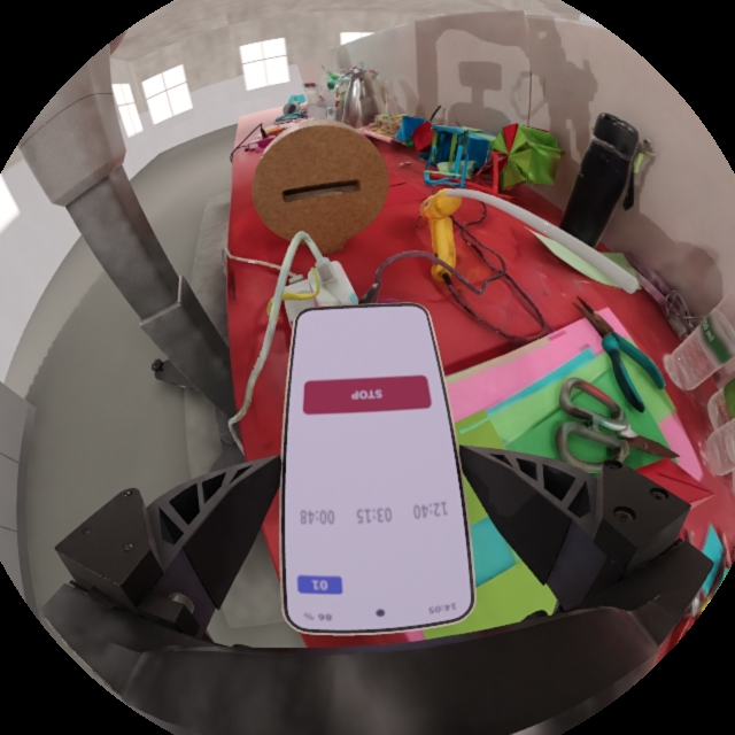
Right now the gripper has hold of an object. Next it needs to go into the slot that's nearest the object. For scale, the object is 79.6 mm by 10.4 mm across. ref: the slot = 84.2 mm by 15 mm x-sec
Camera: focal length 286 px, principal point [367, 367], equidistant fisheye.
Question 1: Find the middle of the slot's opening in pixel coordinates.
[321, 190]

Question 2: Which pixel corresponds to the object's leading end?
[361, 308]

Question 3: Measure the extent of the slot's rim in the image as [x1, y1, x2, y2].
[281, 179, 360, 203]

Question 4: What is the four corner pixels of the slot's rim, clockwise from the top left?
[281, 191], [360, 179], [360, 191], [283, 203]

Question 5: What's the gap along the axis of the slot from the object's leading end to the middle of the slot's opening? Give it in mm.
Hard to tell at this size: probably 163 to 196 mm. A closer look would help.

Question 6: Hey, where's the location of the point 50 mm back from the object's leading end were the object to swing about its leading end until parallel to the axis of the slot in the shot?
[379, 379]

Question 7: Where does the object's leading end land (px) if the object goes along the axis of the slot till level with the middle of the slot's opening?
[331, 192]

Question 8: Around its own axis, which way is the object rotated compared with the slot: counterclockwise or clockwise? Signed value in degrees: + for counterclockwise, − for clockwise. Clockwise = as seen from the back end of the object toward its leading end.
-1

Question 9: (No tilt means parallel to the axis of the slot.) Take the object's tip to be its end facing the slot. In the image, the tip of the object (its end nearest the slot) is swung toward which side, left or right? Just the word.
right

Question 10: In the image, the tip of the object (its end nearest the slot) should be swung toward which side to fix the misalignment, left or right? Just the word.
left

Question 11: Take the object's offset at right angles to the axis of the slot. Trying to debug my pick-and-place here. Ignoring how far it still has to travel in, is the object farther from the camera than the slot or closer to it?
Farther

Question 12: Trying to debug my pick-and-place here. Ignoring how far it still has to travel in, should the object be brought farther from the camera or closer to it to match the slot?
Closer
